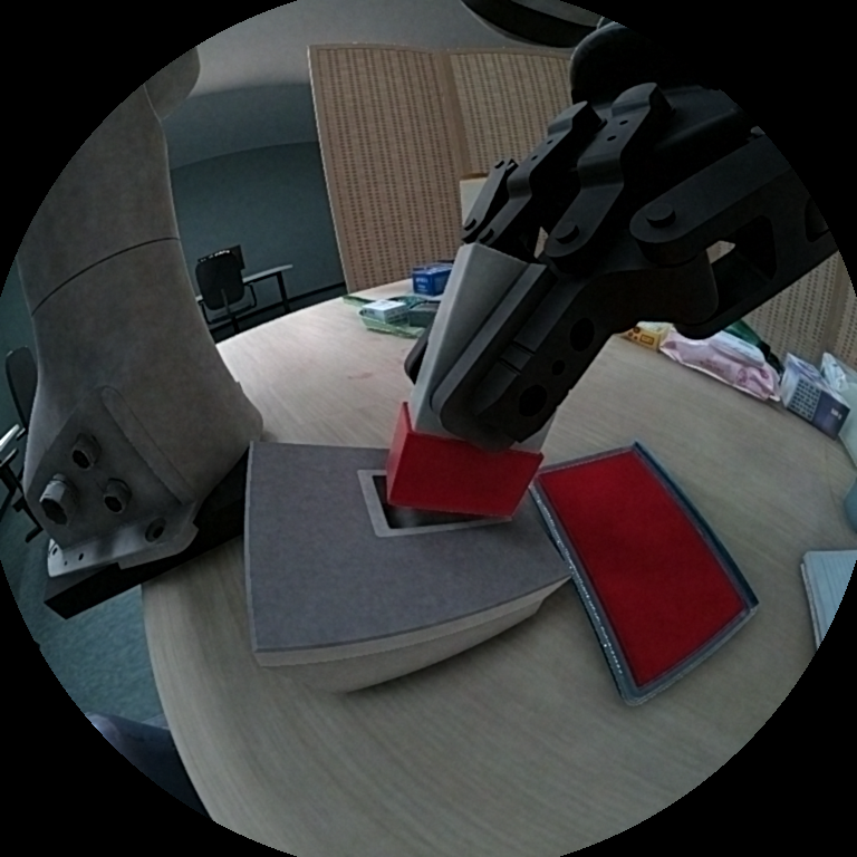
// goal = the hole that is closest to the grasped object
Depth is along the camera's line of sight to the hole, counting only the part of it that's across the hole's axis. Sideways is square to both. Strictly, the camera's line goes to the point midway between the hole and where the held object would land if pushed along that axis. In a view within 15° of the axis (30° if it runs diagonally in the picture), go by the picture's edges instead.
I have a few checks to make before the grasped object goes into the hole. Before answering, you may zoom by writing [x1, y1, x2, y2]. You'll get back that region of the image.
[300, 360, 560, 620]
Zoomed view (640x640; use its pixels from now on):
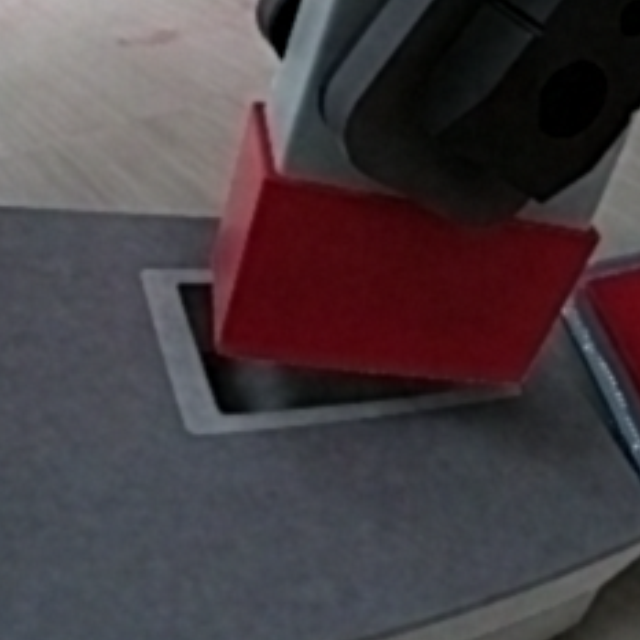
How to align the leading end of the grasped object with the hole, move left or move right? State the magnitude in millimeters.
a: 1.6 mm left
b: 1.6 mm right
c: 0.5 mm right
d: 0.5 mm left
a
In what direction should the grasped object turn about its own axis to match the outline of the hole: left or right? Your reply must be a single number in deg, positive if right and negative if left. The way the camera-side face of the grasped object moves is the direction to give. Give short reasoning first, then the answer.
Across its leading end, its midline runs from (212, 302) to (500, 338)
Matched to the hole, that would run from (220, 332) to (483, 313)
So it's rolled about 16° left
Final answer: 16
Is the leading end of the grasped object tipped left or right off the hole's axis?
Right
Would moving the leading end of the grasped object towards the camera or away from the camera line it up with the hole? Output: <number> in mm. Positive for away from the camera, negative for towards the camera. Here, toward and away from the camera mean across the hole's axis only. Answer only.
1.2
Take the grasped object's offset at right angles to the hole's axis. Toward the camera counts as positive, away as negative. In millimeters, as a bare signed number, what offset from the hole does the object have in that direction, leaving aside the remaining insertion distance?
1.2
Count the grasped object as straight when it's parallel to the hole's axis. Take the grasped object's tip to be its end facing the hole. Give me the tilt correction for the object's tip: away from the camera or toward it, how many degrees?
Away from the camera, 4°
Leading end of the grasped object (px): (366, 323)
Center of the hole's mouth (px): (342, 338)
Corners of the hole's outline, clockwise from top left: (174, 281), (430, 280), (495, 385), (219, 416)
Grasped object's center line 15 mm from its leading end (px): (407, 220)
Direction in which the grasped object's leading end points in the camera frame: [-0.27, 0.86, 0.43]
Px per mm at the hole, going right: 7.9
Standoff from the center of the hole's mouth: 5.1 mm
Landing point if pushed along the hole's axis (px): (350, 350)
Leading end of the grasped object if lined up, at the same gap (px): (358, 311)
